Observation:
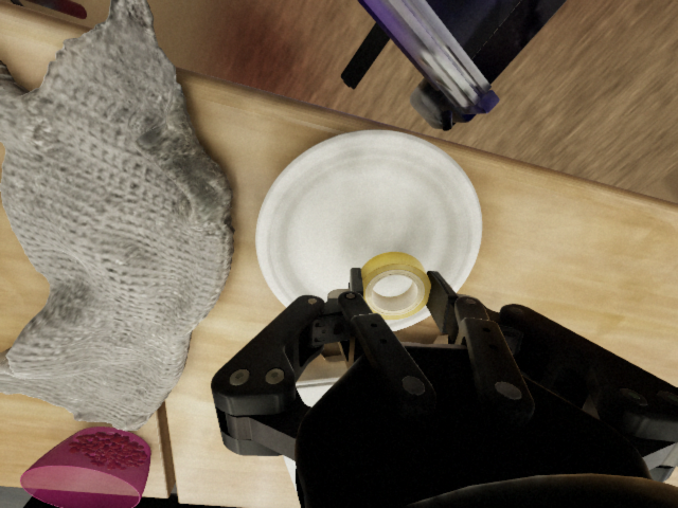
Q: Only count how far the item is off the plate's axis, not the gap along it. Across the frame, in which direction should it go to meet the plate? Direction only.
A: left

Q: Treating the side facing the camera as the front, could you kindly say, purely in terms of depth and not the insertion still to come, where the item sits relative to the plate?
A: Behind it

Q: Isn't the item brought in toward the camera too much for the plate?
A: No

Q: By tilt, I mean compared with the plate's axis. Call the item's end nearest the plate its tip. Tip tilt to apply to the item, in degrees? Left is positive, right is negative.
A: +4°

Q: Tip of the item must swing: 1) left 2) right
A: 1

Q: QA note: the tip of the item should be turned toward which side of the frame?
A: Left
